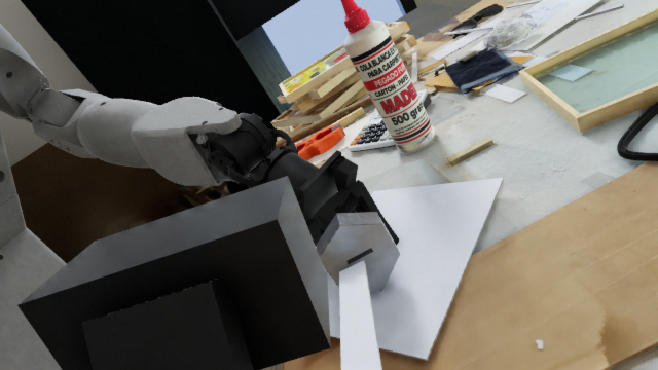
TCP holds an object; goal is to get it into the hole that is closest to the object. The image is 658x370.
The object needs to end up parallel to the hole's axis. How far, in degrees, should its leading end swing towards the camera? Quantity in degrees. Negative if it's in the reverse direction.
11
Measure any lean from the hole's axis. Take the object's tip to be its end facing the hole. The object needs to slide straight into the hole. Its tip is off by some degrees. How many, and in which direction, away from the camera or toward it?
11 degrees, away from the camera.
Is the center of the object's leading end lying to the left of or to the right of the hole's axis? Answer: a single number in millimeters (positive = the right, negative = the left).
-9
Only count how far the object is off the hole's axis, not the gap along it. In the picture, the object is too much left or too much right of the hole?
Too much left
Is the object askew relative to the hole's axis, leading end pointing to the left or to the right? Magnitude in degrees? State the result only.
5 deg right
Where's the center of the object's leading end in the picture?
[352, 267]
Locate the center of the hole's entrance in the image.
[359, 256]
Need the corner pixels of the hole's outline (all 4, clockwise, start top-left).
[345, 261], [371, 247], [373, 251], [348, 264]
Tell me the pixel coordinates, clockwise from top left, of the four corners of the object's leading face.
[339, 272], [363, 260], [365, 262], [340, 274]
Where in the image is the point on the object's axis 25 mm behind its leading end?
[353, 281]
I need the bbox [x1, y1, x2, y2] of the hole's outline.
[345, 247, 373, 264]
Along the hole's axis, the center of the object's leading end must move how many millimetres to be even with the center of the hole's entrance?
13 mm
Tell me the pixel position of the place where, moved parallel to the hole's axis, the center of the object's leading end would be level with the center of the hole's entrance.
[349, 258]
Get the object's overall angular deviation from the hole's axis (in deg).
12
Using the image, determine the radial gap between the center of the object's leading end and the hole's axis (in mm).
9
